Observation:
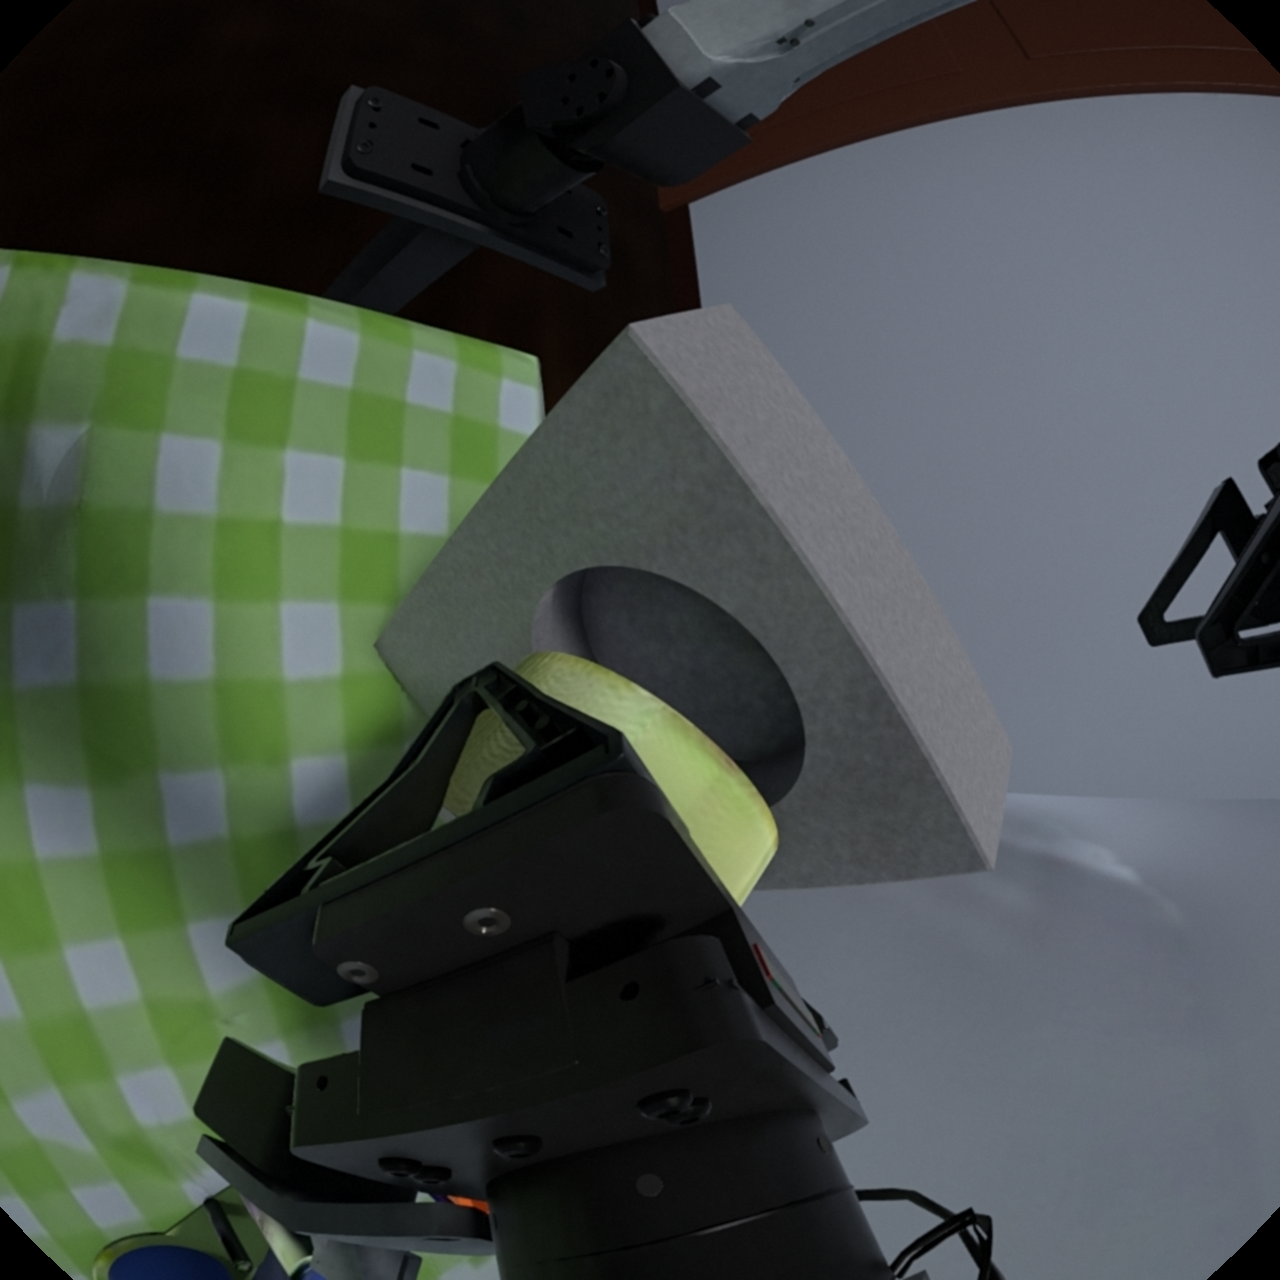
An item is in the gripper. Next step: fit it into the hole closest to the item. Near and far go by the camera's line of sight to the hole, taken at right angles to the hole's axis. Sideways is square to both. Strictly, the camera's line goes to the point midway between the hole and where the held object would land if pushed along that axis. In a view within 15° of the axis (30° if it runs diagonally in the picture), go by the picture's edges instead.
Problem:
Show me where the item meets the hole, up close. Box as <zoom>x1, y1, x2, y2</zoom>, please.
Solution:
<zoom>390, 420, 980, 1010</zoom>
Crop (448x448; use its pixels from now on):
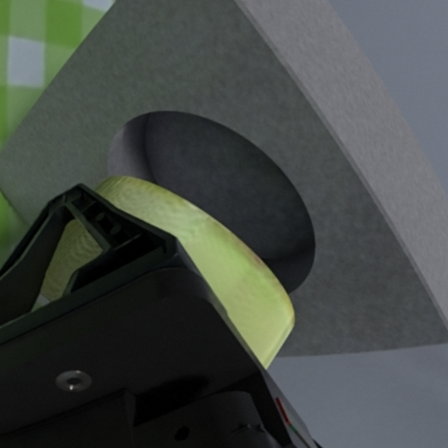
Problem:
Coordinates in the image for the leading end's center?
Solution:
[189, 263]
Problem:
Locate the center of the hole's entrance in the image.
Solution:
[201, 218]
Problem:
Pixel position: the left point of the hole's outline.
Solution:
[110, 145]
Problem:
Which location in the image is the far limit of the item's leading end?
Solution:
[168, 286]
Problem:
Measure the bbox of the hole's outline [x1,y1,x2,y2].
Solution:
[107, 111, 315, 301]
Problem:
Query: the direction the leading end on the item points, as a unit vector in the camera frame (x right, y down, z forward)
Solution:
[0.58, -0.66, 0.48]
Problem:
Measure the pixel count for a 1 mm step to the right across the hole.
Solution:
2.8
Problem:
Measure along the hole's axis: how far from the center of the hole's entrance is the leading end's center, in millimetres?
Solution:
15 mm
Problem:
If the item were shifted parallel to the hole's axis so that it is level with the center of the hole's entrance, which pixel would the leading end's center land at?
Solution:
[210, 237]
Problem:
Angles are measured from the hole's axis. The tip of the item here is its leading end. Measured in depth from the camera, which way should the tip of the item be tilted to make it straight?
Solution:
Away from the camera
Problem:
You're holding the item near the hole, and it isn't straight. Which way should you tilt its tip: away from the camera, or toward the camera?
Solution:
away
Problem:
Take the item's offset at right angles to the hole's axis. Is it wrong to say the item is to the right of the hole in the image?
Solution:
No
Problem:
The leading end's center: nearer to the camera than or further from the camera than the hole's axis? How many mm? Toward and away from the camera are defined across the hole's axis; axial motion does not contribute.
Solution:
Further, 5 mm
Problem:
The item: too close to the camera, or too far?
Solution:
Too far
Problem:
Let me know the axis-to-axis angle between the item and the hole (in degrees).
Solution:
13°
